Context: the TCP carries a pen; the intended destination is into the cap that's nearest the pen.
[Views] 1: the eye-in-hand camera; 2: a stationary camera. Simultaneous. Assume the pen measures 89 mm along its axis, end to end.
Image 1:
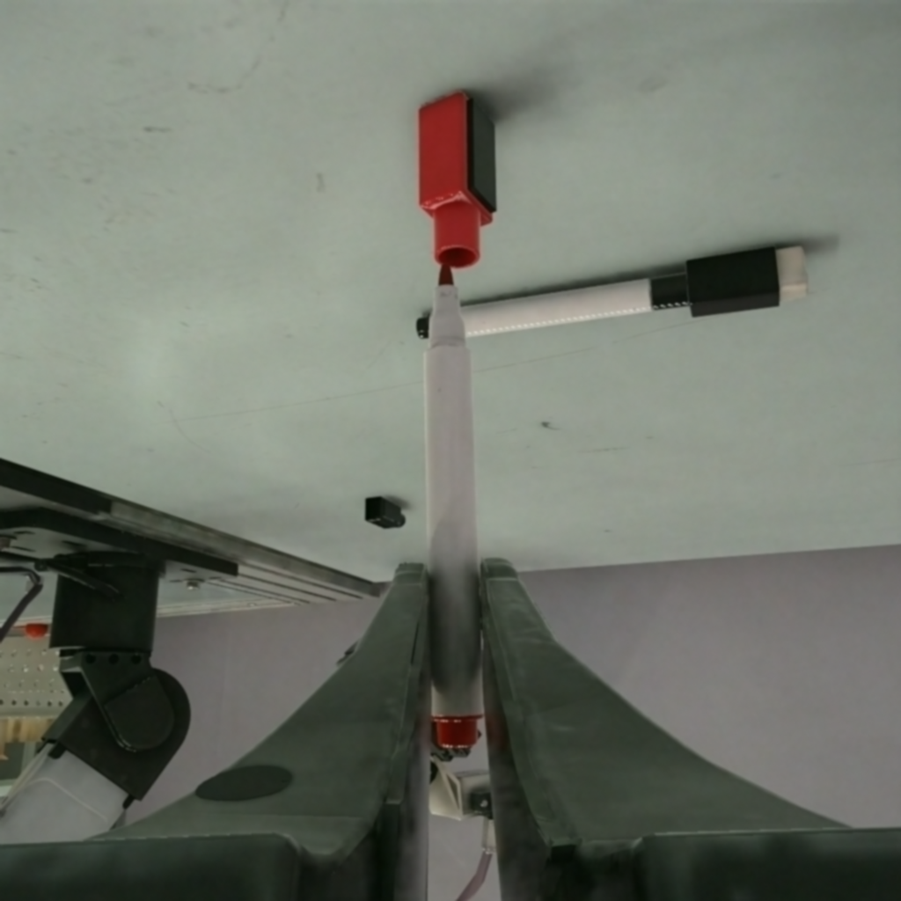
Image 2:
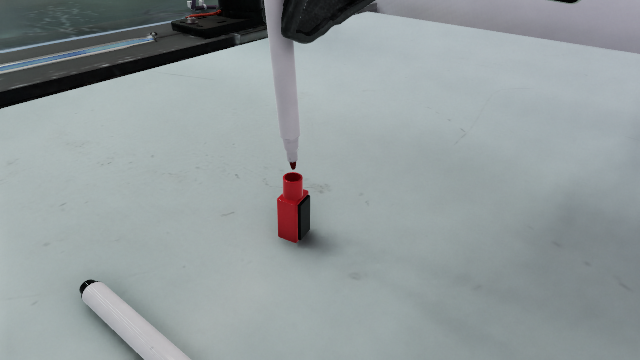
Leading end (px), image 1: (445, 264)
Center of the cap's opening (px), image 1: (457, 257)
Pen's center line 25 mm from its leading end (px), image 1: (448, 387)
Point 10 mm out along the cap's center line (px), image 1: (457, 302)
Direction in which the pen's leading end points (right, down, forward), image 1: [-0.03, -0.97, 0.22]
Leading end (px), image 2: (293, 168)
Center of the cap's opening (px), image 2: (292, 177)
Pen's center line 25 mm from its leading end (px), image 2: (288, 120)
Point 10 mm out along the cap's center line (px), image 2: (292, 158)
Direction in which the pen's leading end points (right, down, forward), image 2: [0.04, 0.80, 0.60]
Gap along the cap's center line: 2.7 mm
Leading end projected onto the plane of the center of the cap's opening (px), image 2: (293, 173)
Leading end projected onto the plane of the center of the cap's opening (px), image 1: (445, 252)

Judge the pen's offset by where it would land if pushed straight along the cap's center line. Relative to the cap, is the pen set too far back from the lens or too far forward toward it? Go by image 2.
Too far back from the lens, 2.9 mm.

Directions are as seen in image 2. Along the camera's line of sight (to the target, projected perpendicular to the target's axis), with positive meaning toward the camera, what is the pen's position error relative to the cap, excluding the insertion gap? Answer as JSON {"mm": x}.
{"mm": -2.9}

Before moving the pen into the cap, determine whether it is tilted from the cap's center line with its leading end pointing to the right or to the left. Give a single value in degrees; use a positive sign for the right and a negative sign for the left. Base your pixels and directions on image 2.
+4

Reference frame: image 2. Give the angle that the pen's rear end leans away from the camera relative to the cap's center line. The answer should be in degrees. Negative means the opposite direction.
-3

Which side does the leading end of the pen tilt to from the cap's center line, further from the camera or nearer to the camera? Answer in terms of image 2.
Further

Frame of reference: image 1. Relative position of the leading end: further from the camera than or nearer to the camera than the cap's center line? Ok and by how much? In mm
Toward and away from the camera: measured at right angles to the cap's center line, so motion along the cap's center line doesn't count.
1.8 mm nearer
